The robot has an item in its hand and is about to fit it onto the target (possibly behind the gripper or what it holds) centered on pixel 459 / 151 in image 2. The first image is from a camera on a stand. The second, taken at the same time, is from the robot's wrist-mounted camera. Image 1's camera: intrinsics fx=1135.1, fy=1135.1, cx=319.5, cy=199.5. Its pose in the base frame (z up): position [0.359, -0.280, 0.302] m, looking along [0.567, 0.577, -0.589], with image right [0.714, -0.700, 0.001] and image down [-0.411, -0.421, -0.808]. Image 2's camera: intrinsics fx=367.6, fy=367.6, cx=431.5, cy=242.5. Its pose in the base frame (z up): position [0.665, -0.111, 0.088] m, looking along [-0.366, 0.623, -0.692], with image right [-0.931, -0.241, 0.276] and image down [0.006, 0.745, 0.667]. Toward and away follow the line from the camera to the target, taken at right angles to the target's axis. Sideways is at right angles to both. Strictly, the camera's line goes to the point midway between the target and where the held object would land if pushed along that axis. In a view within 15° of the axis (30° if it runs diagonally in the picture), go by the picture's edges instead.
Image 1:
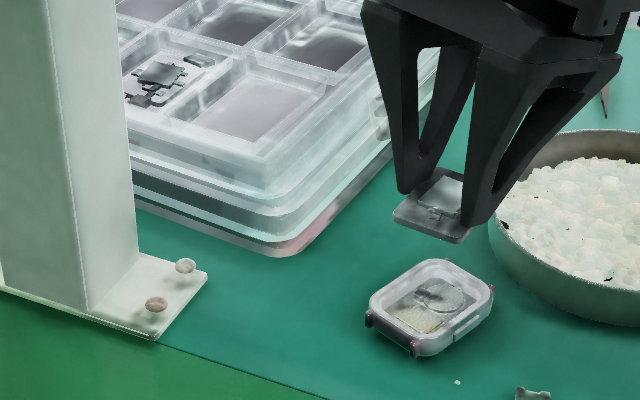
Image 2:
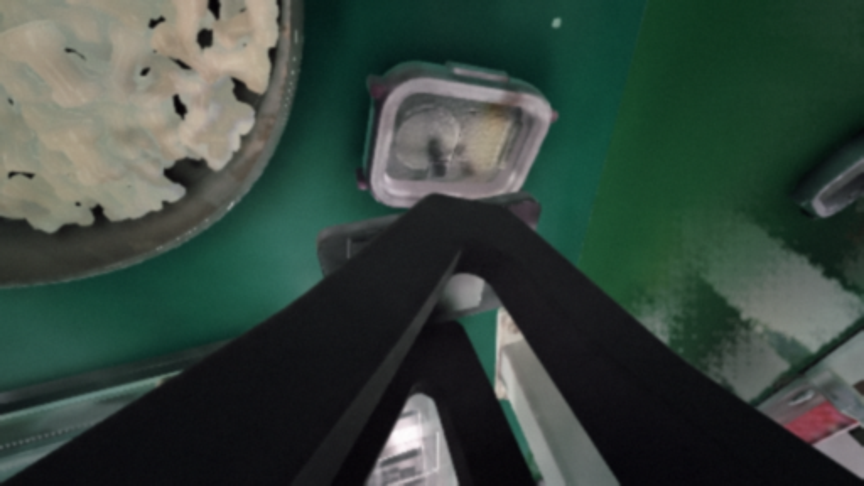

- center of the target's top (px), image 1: (431, 299)
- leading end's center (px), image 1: (446, 207)
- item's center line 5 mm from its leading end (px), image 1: (447, 196)
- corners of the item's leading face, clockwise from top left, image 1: (435, 171), (501, 193), (458, 246), (389, 221)
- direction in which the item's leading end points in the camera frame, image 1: [0.00, 0.80, 0.60]
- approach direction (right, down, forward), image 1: [0.00, 0.81, 0.59]
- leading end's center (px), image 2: (431, 266)
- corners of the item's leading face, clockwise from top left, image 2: (311, 228), (535, 187), (510, 292), (342, 334)
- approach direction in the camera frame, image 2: [-0.28, -0.67, 0.69]
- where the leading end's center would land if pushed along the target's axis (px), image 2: (395, 174)
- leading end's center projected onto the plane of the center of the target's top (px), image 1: (441, 272)
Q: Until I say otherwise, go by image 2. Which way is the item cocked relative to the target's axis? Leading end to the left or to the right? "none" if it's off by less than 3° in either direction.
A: none
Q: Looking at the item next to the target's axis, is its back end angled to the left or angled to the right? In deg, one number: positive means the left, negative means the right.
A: -1
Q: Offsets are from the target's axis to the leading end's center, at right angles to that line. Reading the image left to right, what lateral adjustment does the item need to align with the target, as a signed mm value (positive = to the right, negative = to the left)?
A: +16.9 mm
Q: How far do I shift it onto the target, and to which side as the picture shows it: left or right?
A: 16.9 mm to the right
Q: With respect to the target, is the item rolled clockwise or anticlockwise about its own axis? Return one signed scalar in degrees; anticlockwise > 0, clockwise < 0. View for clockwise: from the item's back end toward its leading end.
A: 14
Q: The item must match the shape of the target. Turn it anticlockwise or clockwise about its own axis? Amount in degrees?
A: clockwise, 14°
